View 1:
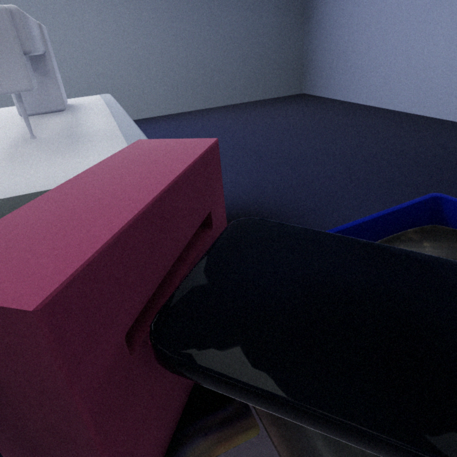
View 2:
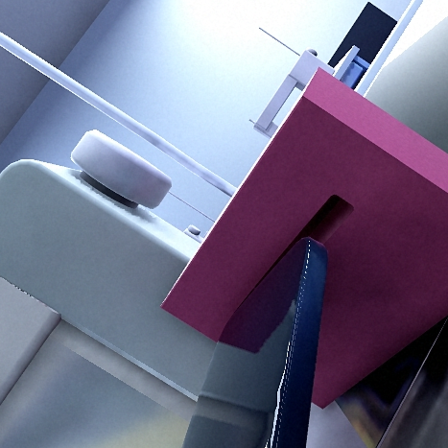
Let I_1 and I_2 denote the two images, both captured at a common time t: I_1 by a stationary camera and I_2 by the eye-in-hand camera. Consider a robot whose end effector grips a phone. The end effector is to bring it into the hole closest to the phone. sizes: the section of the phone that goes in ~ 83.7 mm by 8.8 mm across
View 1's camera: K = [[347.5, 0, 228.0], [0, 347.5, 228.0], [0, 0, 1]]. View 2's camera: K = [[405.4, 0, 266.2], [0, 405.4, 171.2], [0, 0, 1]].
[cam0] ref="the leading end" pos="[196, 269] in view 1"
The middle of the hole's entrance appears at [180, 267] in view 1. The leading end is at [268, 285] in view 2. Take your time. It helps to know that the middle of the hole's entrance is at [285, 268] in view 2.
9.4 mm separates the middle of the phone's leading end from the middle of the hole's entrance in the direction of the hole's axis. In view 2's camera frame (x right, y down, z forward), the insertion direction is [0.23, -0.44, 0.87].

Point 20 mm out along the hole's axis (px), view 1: [226, 271]
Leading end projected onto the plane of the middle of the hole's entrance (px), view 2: [273, 270]
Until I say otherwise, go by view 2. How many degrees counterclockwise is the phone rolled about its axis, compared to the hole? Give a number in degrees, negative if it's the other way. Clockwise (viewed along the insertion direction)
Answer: 1
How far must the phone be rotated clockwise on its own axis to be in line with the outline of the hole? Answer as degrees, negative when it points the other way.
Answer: 1
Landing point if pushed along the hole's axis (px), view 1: [174, 267]
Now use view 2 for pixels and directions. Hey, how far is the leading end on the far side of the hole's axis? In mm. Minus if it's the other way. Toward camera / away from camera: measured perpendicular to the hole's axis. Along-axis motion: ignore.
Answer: 3
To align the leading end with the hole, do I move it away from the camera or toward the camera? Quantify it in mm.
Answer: Toward, 3 mm
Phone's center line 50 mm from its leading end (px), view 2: [237, 412]
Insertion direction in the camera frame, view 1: [-0.96, -0.06, 0.28]
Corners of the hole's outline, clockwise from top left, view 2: [333, 192], [356, 208], [248, 327], [229, 315]
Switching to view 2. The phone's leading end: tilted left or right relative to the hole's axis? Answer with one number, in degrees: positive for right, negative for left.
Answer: -4
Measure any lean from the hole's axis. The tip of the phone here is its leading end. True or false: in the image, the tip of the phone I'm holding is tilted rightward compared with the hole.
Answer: False
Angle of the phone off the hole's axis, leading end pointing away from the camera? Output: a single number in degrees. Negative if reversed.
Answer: -9
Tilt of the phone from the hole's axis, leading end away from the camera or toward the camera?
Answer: Toward
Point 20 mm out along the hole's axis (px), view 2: [275, 301]
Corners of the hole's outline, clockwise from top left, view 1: [210, 209], [213, 227], [131, 358], [123, 334]
